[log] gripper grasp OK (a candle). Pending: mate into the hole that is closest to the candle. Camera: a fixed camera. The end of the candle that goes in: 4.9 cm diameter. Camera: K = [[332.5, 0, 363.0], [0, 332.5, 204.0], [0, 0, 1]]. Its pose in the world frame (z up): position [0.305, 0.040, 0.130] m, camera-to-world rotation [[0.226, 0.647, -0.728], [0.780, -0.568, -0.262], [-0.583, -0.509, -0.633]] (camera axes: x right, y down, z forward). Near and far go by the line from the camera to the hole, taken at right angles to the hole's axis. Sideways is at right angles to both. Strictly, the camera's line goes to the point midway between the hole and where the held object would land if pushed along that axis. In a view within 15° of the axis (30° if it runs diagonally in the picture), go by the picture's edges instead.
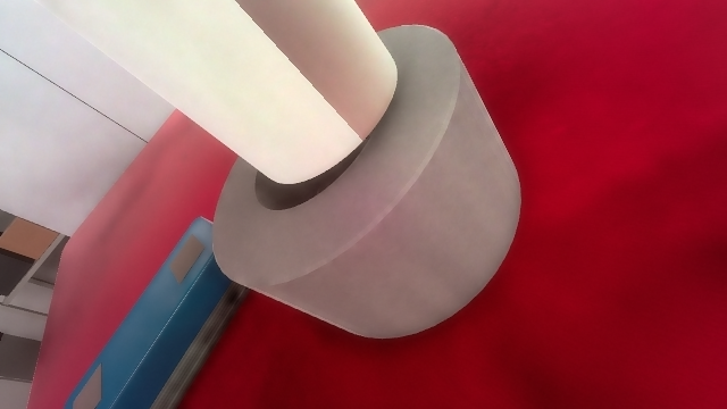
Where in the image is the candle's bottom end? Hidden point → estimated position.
(328, 118)

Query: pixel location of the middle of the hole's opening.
(312, 138)

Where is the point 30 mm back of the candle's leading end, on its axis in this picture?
(246, 31)

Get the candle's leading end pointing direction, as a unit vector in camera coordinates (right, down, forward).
[0.59, 0.53, 0.61]

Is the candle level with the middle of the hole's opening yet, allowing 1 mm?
yes

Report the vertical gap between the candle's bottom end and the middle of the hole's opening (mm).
1 mm

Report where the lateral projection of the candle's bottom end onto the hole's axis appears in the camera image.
(310, 136)

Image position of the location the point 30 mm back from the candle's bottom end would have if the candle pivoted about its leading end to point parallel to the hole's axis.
(245, 32)

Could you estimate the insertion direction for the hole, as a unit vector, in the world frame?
[0.00, 0.00, -1.00]

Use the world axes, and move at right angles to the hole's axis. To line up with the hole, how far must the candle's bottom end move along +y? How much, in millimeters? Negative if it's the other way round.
-7

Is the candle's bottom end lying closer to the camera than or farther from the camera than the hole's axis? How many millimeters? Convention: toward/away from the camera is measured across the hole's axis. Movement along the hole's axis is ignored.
0 mm

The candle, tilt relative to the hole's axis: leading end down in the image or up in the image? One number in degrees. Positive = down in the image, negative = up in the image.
1

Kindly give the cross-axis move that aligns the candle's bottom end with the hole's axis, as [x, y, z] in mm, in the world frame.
[1.4, -7.2, 0.0]

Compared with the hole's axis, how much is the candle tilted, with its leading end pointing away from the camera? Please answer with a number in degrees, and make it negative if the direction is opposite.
-1

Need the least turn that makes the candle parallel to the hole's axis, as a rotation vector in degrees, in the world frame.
[0, 2, 0]

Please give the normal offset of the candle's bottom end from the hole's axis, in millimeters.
7 mm
